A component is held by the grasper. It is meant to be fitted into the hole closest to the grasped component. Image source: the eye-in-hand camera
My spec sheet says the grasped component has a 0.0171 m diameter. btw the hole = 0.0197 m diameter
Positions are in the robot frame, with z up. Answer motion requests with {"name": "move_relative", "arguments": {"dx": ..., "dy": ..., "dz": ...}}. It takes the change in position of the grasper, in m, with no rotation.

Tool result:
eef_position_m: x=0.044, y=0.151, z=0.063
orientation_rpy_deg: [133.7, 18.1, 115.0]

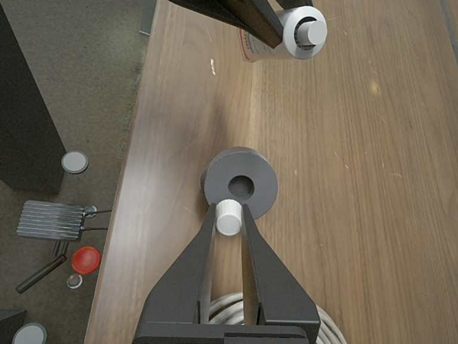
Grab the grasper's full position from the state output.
x=0.044, y=0.151, z=0.063
